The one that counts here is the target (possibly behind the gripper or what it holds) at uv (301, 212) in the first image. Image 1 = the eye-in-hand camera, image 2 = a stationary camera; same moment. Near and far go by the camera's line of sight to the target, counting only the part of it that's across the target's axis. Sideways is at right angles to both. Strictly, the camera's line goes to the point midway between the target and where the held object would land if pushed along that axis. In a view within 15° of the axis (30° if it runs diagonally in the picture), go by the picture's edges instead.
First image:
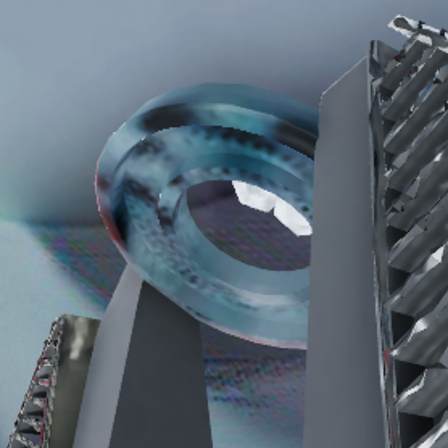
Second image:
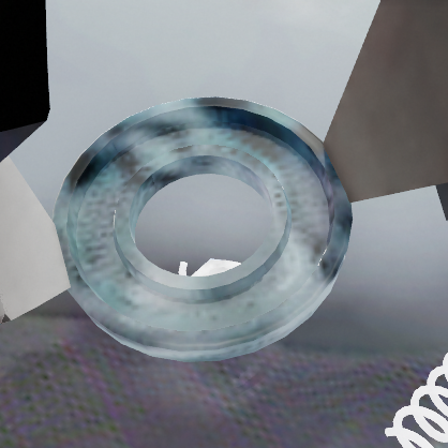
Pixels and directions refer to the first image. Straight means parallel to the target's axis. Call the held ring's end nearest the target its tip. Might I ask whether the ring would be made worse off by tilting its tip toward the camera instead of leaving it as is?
Yes
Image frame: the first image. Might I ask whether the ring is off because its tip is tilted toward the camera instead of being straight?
Yes
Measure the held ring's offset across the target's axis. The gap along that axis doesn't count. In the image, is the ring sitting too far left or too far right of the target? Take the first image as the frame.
Left
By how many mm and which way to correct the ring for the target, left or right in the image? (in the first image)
5.2 mm right
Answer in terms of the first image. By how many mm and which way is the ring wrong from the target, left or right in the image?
5.2 mm left
